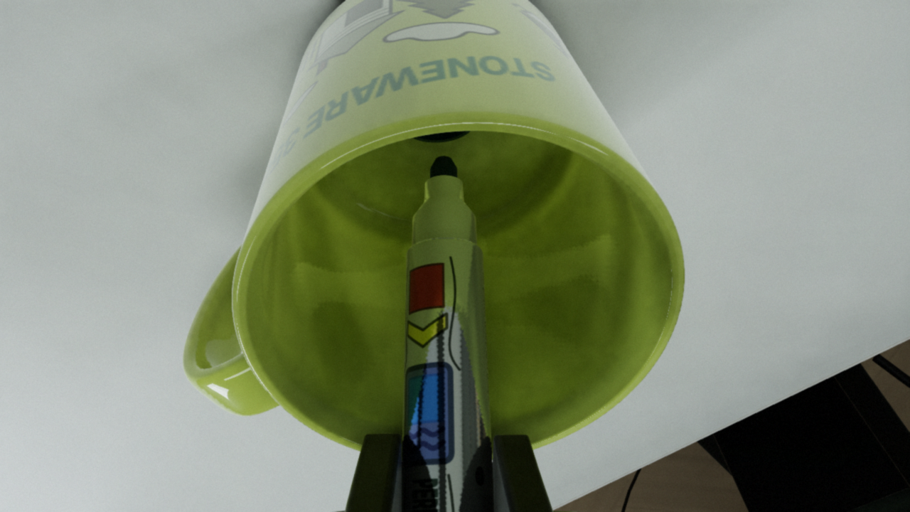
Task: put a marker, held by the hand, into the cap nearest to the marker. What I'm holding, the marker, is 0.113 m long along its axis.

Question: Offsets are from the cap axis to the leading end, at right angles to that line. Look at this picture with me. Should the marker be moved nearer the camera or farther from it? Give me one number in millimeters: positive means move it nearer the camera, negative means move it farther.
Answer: -3.3 mm
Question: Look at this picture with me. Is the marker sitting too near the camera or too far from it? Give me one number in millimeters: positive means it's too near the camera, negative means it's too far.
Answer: +3.3 mm
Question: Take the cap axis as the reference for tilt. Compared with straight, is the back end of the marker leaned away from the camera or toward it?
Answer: Toward the camera
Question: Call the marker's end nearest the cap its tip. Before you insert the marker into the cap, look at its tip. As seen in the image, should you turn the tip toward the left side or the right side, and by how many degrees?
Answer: The left side, 3.5 degrees
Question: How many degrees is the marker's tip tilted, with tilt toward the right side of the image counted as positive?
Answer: 3.5°
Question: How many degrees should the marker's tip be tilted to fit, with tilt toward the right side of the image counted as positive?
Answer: -3.5°
